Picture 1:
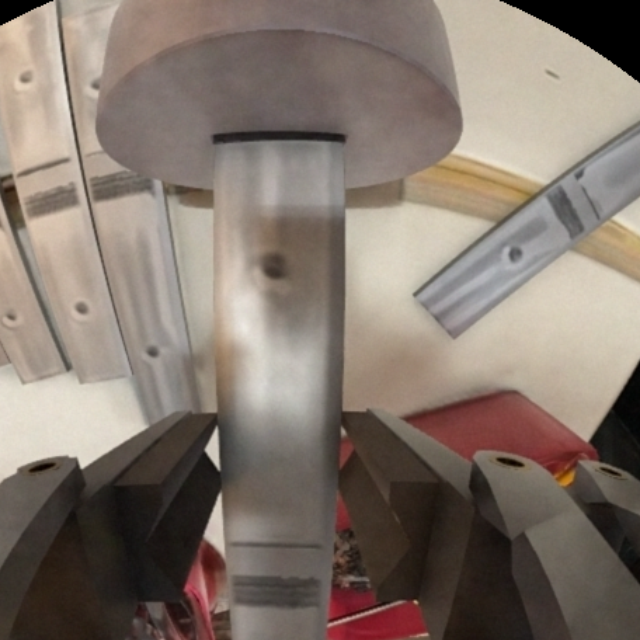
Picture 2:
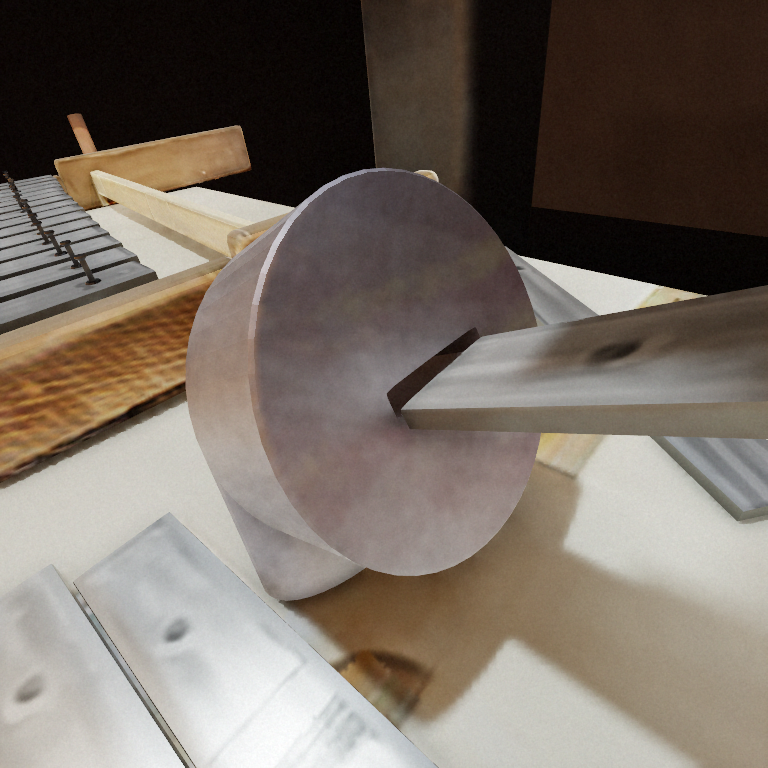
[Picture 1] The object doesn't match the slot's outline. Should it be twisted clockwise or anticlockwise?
clockwise
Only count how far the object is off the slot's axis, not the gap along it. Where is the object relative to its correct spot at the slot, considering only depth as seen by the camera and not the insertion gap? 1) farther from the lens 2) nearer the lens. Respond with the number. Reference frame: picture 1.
1
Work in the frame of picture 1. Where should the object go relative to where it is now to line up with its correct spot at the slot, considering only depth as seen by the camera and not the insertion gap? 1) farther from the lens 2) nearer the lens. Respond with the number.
2
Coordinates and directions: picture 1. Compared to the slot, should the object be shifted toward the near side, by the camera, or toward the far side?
Toward the near side, 3 mm.
